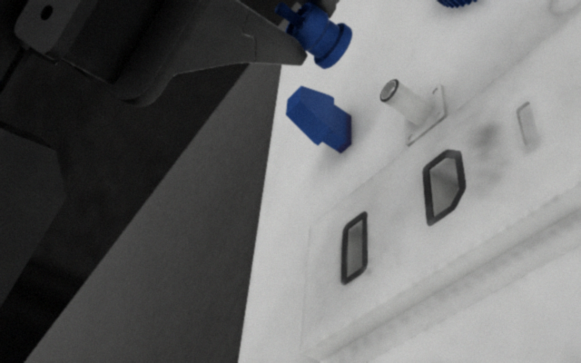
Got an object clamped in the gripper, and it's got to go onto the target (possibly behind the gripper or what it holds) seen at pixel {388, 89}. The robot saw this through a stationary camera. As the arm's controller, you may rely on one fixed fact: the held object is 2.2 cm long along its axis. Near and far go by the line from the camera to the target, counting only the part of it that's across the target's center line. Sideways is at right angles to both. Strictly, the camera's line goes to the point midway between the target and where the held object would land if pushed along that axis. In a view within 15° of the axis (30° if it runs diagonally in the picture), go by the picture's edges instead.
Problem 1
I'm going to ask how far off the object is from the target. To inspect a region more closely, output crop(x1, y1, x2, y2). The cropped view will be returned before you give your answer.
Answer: crop(220, 0, 440, 220)
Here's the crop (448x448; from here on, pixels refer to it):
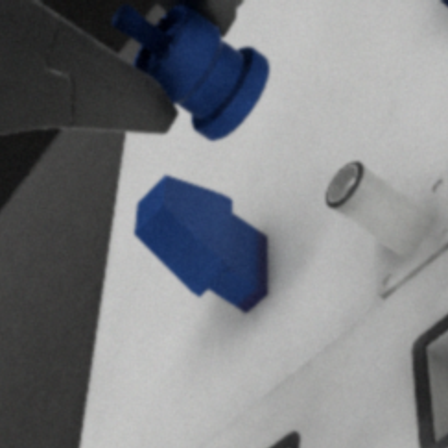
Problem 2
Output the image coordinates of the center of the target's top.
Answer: (342, 183)
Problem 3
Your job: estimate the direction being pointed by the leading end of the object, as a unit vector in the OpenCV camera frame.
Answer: [0.79, 0.47, 0.40]
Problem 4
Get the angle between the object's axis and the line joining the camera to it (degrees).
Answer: 69°
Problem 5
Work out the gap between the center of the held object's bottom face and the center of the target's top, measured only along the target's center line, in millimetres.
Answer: 25 mm
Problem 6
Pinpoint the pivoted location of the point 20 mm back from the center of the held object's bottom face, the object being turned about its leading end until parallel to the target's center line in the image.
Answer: (129, 22)
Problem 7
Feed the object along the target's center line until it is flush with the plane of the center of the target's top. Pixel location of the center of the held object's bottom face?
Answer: (364, 189)
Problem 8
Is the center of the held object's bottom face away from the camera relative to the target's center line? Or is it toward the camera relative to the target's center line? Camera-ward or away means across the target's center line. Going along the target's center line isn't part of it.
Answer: toward
